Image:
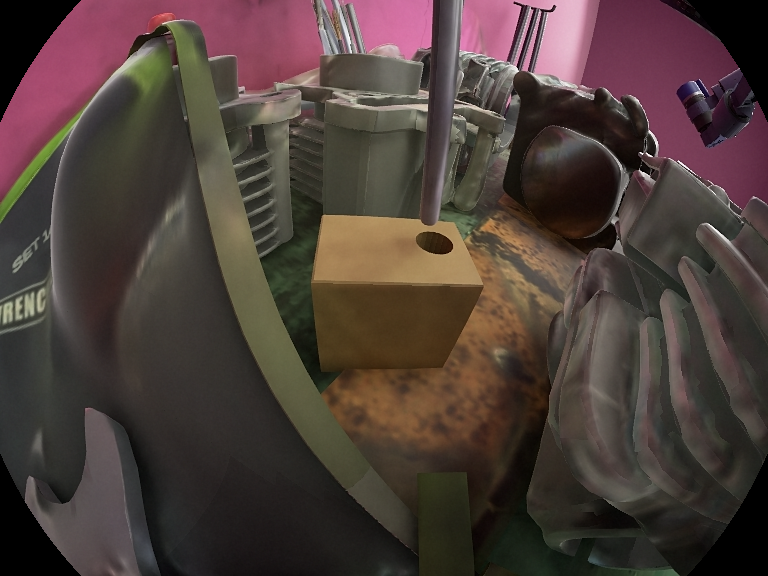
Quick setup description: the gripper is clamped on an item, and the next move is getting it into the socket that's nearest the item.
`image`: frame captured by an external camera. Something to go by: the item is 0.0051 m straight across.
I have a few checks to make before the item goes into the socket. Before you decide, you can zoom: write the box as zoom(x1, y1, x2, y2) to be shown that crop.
zoom(330, 100, 520, 290)
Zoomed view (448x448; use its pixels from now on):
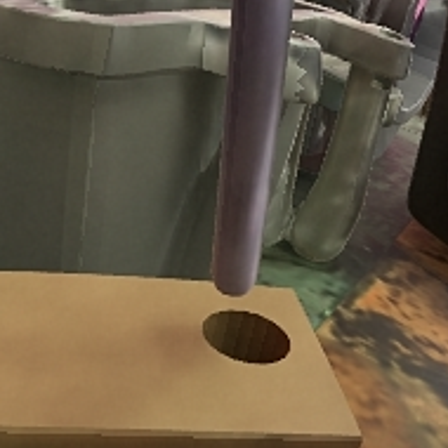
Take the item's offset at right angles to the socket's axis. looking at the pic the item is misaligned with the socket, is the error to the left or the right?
to the left
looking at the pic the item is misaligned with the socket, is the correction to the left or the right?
to the right
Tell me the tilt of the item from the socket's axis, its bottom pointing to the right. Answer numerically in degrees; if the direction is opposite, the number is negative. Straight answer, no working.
4
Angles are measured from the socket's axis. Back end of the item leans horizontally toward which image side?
Left
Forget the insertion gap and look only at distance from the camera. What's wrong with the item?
Too close to the camera.
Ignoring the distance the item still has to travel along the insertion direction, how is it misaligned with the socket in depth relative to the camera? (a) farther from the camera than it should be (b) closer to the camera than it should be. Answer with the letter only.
b
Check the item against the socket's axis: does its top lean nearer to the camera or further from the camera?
nearer
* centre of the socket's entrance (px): (246, 335)
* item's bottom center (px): (233, 283)
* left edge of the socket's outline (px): (202, 324)
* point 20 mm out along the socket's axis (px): (286, 184)
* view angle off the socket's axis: 57 degrees
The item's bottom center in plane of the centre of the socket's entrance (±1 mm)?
no
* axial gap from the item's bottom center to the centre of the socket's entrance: 7.9 mm
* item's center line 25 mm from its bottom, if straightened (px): (282, 66)
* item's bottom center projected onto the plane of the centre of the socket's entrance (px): (219, 339)
